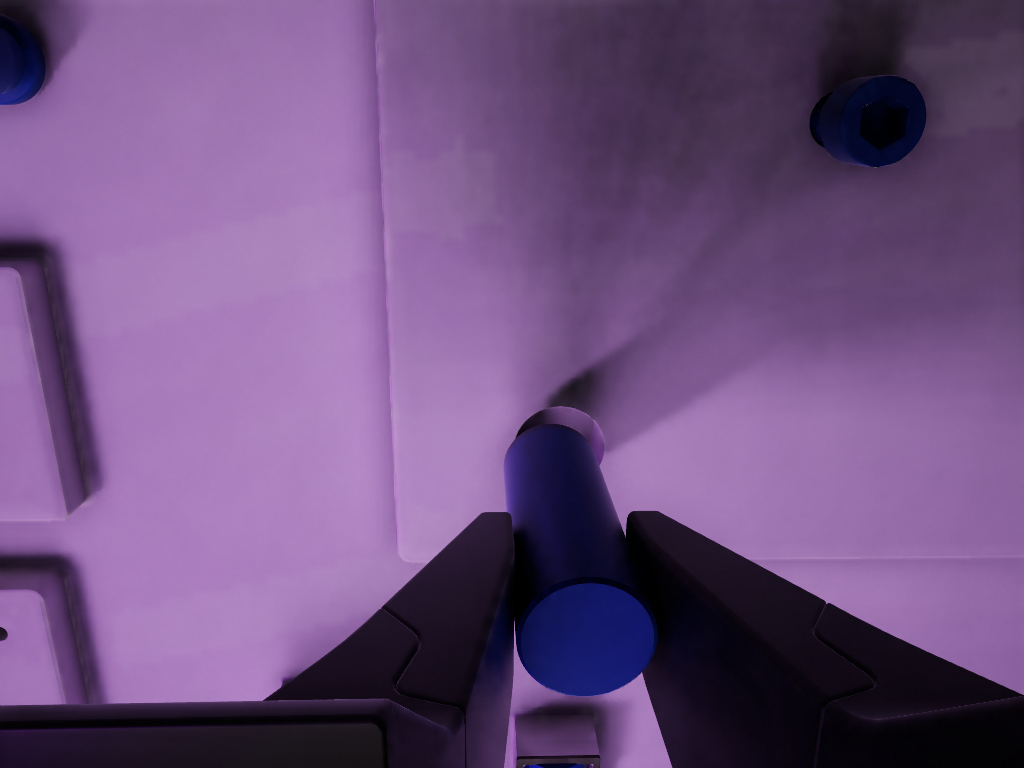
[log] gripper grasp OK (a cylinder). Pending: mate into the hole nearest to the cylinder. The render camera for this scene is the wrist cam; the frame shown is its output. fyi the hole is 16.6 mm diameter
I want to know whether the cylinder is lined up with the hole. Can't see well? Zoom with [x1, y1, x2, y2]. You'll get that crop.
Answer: [330, 320, 710, 700]
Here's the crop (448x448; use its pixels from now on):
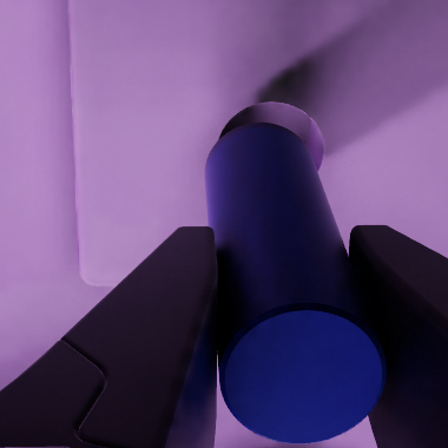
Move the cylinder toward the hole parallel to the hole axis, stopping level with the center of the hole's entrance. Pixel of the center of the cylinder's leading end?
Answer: x=253, y=144
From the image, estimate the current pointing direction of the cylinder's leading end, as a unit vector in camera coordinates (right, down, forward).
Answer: [-0.03, -0.31, 0.95]
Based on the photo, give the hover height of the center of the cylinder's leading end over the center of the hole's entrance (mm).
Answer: 10.2 mm
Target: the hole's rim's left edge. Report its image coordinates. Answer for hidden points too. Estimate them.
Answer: x=217, y=163
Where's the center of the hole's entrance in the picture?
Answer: x=270, y=152
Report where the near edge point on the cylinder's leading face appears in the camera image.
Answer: x=248, y=122
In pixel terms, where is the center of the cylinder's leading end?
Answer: x=259, y=172
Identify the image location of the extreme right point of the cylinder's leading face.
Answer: x=313, y=161
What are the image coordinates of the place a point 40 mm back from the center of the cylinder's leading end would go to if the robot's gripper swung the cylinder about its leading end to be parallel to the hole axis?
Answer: x=290, y=334
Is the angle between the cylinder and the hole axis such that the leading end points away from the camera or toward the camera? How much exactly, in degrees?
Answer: Away, 1 deg
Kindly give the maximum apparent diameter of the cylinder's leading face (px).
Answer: 110 px
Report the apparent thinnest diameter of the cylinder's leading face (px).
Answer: 100 px
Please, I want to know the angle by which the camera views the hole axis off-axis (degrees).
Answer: 24 deg
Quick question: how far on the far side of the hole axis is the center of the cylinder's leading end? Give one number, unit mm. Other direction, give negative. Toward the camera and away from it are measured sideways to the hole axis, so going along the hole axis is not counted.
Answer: -1.9
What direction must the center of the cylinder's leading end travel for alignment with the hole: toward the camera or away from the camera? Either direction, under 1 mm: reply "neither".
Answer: Away
